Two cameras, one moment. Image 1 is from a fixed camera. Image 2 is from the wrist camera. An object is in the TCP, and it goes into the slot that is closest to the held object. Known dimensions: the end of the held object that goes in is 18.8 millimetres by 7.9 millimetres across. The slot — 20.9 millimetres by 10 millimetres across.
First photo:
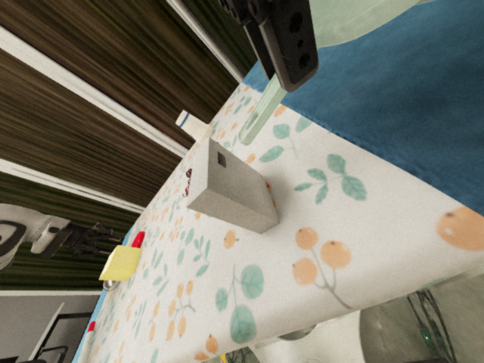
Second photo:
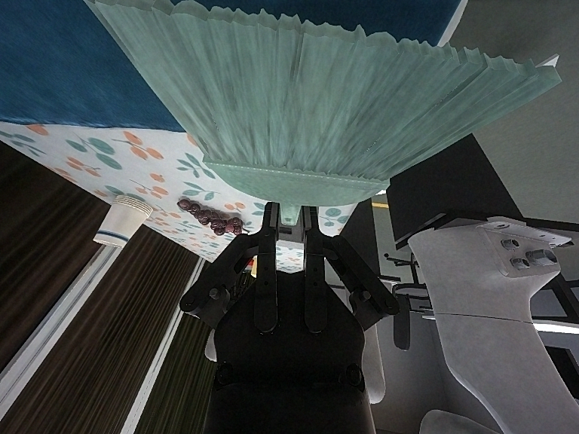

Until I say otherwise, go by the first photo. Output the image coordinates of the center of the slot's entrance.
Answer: [221, 159]

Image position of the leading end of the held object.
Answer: [241, 142]

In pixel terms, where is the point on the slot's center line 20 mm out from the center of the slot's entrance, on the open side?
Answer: [235, 145]

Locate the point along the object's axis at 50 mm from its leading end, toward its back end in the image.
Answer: [280, 85]

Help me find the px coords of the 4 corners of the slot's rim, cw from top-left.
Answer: [217, 151], [225, 156], [226, 168], [218, 163]

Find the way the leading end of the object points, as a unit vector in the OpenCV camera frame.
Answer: [-0.54, 0.65, 0.53]

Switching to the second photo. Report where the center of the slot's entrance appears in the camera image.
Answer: [284, 230]

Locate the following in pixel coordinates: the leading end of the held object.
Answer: [288, 222]

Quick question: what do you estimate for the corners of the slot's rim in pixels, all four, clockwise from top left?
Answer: [278, 226], [292, 228], [291, 234], [277, 232]

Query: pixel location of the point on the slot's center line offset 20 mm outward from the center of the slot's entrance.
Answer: [285, 224]

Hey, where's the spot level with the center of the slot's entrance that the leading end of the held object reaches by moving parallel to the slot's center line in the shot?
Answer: [287, 230]

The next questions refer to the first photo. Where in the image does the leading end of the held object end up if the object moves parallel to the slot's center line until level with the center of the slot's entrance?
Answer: [222, 161]

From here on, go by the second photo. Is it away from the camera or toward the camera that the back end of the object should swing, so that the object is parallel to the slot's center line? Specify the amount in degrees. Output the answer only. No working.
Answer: away, 11 degrees

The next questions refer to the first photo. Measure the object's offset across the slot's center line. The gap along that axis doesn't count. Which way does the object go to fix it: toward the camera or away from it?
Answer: Away from the camera, 4 mm.
